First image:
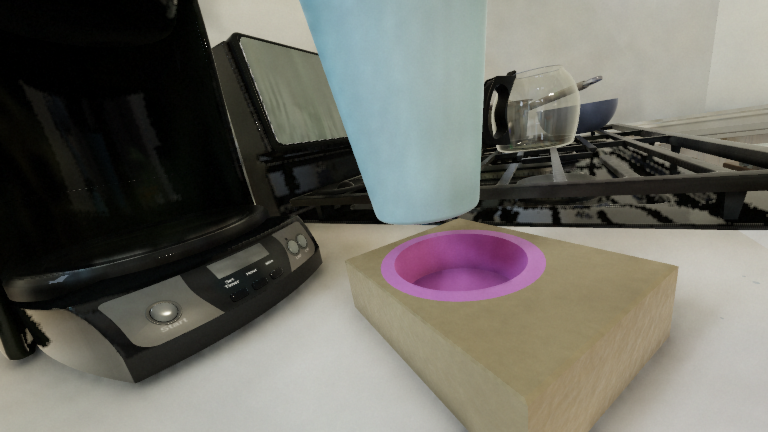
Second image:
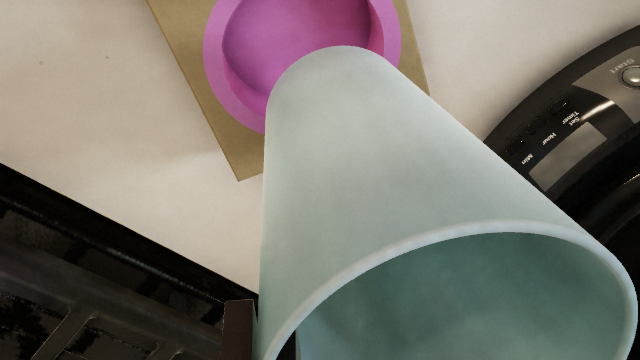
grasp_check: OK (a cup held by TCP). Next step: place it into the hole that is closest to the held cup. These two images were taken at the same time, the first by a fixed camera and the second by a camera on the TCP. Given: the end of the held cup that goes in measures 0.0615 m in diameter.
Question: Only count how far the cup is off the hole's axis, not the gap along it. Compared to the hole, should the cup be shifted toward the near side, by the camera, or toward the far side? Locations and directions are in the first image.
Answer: Toward the near side, 9.6 mm.

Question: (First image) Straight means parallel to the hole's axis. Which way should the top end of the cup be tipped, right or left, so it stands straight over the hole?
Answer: It should be tipped right.

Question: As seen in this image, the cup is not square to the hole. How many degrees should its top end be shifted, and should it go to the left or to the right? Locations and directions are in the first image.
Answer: 1.6 degrees, to the right

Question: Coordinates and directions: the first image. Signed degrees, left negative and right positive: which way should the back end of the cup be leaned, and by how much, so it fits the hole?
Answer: +1.6°

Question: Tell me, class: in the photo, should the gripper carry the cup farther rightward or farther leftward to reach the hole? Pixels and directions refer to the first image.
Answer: It should carry it farther rightward.
